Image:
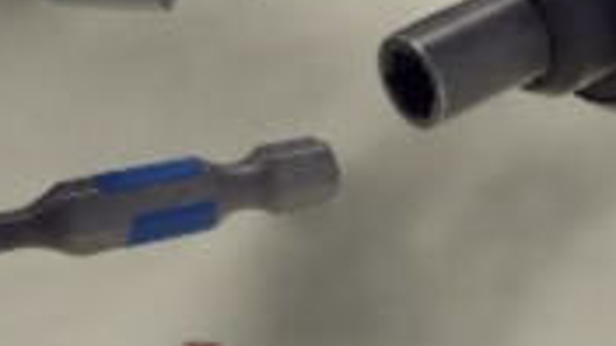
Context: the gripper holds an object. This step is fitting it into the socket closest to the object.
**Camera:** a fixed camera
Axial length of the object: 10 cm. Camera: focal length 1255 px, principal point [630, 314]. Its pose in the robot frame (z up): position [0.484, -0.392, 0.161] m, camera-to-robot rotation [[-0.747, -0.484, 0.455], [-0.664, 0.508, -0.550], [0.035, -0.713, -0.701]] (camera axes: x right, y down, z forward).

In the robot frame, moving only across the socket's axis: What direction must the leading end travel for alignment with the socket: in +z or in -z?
+z
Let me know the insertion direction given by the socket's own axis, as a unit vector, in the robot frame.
[0.00, -1.00, -0.04]
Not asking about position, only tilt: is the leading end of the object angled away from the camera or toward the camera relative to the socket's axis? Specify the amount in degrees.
toward, 8.1°
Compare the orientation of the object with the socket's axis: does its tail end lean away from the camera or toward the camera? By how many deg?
away, 8.1°
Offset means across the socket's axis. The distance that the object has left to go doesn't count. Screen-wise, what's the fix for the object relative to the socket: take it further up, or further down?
Take it further up on the screen.
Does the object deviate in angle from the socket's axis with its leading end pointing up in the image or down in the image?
down
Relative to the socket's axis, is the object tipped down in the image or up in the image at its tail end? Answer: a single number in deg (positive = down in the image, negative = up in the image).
-14.9
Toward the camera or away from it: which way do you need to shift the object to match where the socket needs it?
Toward
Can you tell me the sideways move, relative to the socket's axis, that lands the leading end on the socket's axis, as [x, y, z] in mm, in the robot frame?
[-4.0, -0.4, 8.6]
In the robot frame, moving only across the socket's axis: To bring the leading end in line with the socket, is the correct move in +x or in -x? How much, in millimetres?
-x, 4.0 mm
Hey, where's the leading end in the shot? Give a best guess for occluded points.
[330, 168]
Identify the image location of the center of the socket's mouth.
[409, 84]
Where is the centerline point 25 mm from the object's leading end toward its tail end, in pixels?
[72, 219]
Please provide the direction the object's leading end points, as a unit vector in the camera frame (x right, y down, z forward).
[0.83, -0.25, 0.50]
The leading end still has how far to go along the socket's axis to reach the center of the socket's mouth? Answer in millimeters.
7.6 mm
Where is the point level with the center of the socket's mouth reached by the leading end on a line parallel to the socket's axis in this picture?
[388, 138]
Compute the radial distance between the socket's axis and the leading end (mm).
9.5 mm
